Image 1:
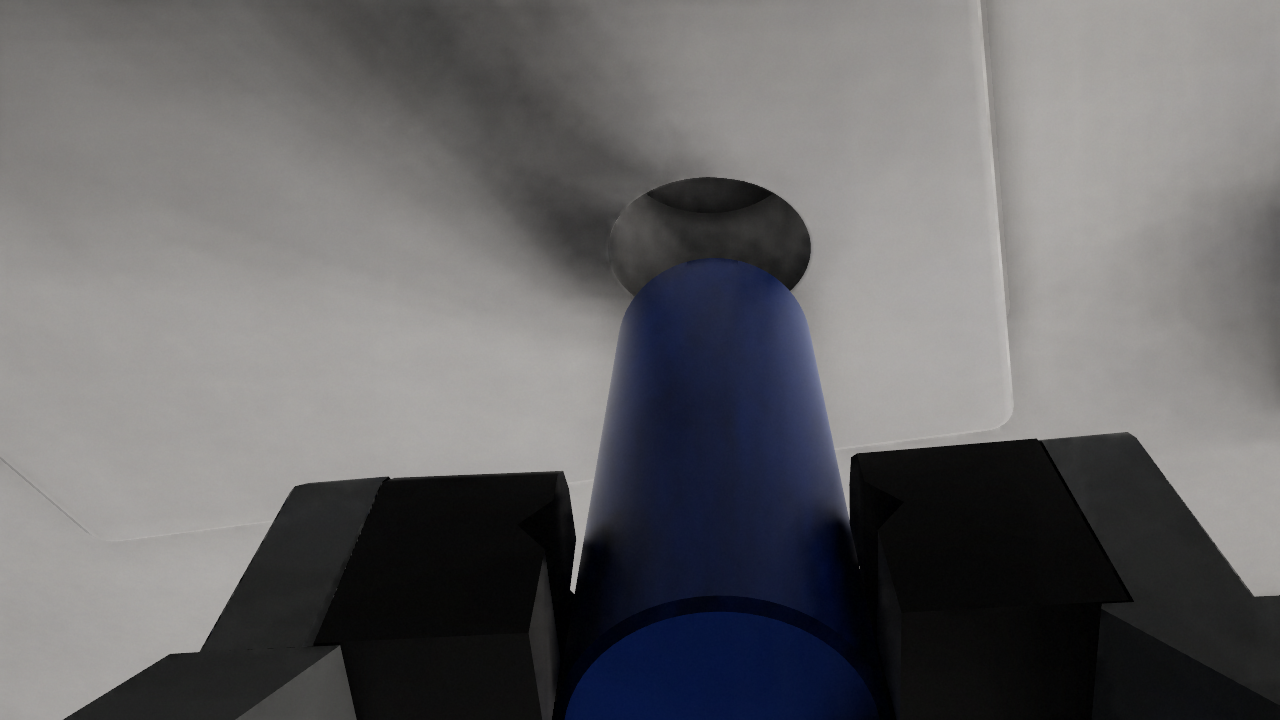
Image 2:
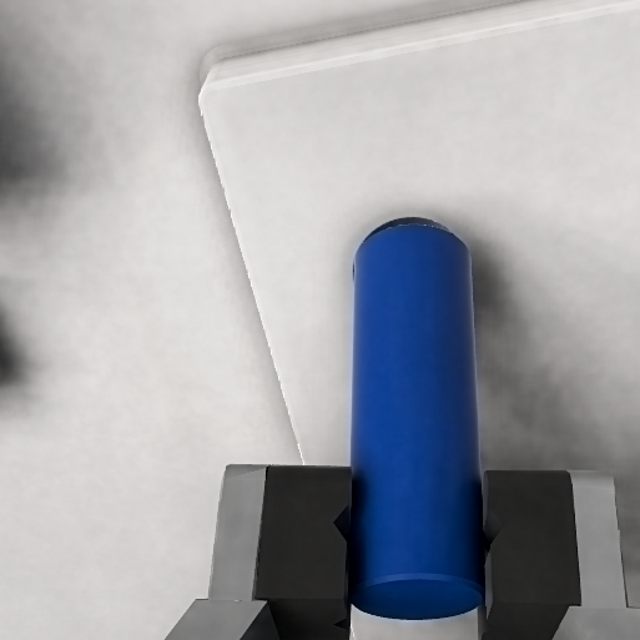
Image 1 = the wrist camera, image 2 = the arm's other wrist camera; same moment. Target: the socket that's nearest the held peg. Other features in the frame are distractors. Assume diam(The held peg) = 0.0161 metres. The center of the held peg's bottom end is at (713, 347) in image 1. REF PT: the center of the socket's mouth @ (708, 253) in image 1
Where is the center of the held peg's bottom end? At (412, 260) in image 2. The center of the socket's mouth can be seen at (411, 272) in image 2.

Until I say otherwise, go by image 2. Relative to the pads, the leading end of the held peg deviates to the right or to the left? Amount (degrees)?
left, 1°

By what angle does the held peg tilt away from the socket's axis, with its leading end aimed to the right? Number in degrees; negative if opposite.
+5

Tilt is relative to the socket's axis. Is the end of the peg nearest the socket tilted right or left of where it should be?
right

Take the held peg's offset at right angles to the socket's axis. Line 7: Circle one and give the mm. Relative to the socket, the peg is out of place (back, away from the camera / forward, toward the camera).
Forward, toward the camera, 4.8 mm

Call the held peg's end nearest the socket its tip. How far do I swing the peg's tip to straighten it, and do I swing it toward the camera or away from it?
27°, away from the camera

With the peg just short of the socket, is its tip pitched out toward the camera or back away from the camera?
Out toward the camera
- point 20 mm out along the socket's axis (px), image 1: (707, 448)
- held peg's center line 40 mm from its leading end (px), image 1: (719, 631)
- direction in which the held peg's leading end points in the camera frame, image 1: [0.05, -0.39, 0.92]
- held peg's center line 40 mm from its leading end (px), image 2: (416, 528)
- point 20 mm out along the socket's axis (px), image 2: (419, 339)
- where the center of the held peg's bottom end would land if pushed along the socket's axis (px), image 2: (410, 242)
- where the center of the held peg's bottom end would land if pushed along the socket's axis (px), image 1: (714, 292)
